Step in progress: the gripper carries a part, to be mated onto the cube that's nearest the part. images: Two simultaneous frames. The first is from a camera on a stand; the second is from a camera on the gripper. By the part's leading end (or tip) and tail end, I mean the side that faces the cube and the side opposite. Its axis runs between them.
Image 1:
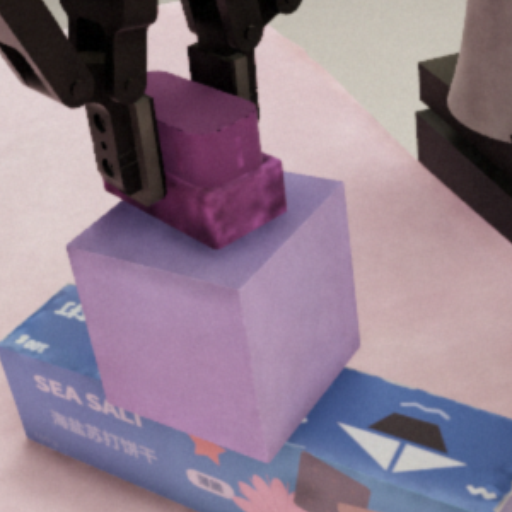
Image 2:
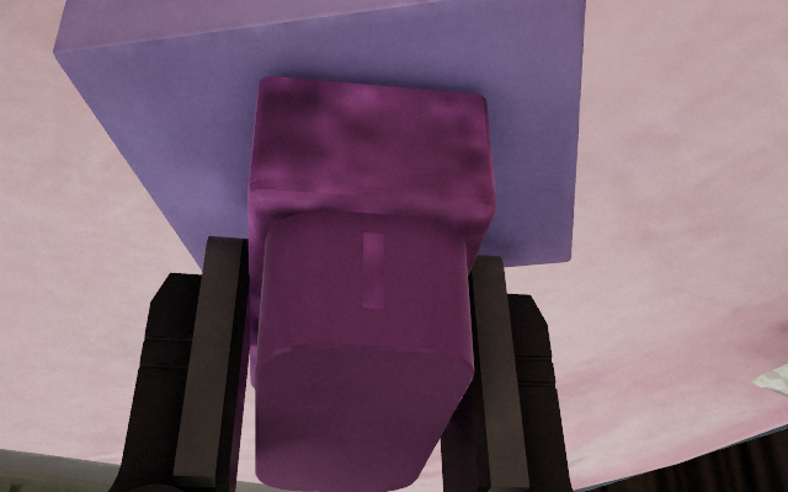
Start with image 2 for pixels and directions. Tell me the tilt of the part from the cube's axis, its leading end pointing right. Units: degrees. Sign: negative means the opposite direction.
0
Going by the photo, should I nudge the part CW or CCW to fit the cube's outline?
Nudge it 17° CCW.
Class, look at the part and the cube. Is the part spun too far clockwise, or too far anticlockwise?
clockwise
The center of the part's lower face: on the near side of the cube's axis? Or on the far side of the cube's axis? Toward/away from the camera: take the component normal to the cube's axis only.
Far side
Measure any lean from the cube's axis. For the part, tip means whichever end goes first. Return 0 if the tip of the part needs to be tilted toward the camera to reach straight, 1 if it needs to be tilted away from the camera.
0
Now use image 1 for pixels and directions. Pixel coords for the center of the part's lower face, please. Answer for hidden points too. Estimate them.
(191, 199)
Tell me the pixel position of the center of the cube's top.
(205, 211)
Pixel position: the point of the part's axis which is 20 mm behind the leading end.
(183, 147)
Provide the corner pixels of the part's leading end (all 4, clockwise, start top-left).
(102, 189), (170, 155), (289, 210), (216, 251)
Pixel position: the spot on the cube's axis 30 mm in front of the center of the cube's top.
(192, 131)
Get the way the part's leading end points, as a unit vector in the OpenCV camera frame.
[0.18, 0.86, 0.48]
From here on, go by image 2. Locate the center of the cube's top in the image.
(354, 178)
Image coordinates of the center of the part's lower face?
(352, 215)
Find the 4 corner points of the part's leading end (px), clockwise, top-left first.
(258, 73), (489, 93), (415, 308), (257, 300)
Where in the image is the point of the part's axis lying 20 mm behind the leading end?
(351, 324)
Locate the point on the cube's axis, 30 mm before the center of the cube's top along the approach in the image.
(351, 353)
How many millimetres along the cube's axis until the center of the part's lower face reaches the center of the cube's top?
2.8 mm
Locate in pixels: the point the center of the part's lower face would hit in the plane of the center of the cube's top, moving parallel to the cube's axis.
(353, 201)
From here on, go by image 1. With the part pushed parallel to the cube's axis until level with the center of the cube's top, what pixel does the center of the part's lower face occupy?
(192, 206)
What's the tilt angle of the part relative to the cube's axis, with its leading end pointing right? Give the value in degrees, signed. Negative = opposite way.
-1
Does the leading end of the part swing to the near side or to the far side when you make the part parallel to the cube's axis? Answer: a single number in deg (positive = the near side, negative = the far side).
1
